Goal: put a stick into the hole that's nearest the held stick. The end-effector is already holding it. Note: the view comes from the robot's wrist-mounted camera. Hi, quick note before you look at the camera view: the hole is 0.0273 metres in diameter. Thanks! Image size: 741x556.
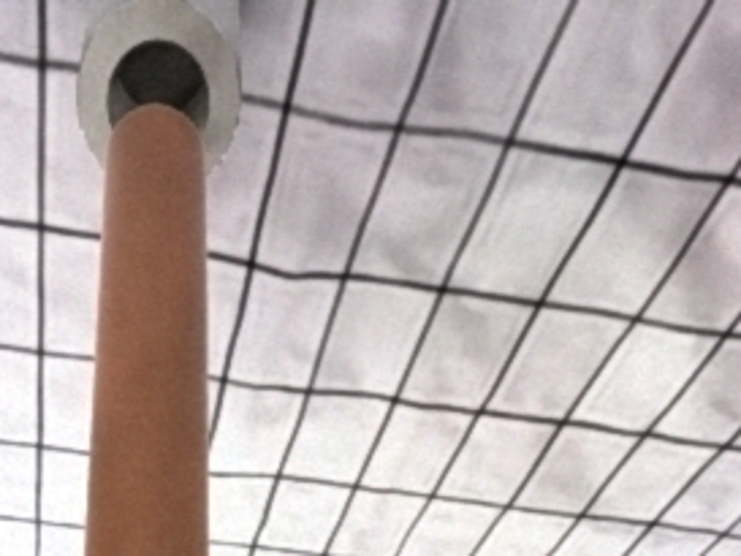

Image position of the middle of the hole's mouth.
x=158, y=105

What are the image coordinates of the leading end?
x=155, y=157

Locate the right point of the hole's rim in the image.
x=209, y=111

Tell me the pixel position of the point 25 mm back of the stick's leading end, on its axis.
x=153, y=226

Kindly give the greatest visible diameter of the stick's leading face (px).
107

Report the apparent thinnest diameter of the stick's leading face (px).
99

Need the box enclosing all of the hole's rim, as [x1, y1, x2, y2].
[106, 39, 209, 164]

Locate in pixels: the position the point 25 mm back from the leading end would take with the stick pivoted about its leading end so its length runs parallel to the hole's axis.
x=151, y=211

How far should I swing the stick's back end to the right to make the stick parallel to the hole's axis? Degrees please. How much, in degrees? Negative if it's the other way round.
-1

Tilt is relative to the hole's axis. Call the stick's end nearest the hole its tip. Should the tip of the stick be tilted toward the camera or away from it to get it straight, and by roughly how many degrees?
Away from the camera, 8°

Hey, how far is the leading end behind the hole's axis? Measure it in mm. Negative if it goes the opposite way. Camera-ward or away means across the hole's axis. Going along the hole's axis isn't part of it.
4

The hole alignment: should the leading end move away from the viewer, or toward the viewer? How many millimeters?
4 mm toward

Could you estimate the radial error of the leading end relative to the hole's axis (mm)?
4
